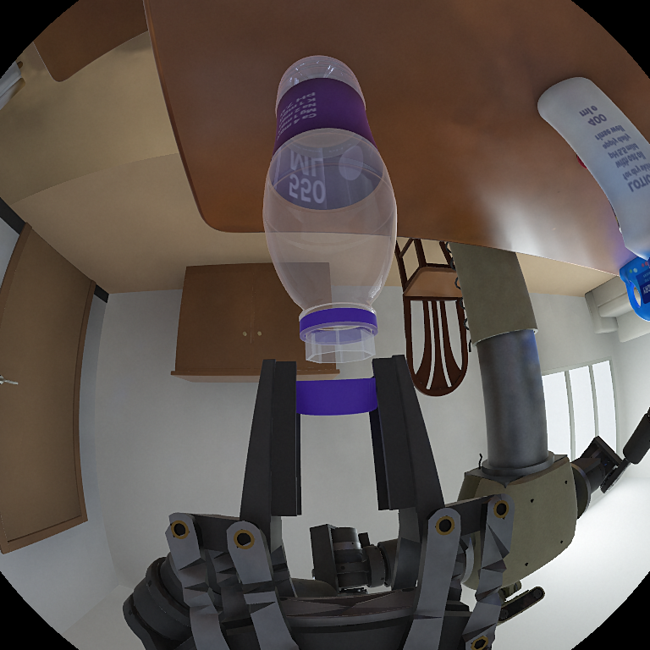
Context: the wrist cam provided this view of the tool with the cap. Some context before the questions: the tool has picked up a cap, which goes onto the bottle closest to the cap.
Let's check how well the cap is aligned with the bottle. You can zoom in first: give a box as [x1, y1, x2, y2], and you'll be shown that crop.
[270, 310, 410, 450]
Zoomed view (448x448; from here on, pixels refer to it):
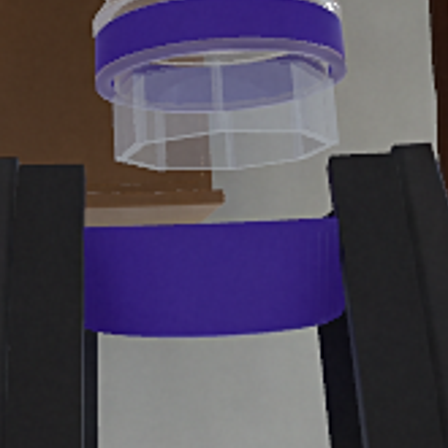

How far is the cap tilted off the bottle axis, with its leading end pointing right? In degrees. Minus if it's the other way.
1

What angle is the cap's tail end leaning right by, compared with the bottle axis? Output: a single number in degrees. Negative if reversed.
-1

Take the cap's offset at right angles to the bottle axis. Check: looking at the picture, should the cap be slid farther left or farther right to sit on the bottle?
Farther right

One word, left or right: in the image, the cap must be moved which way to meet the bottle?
right

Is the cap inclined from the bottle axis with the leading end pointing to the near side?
Yes

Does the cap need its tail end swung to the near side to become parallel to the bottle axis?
Yes
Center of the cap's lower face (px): (207, 223)
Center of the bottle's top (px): (226, 152)
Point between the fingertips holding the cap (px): (205, 210)
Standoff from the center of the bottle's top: 8.8 mm
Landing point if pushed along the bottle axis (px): (202, 151)
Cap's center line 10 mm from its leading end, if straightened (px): (211, 306)
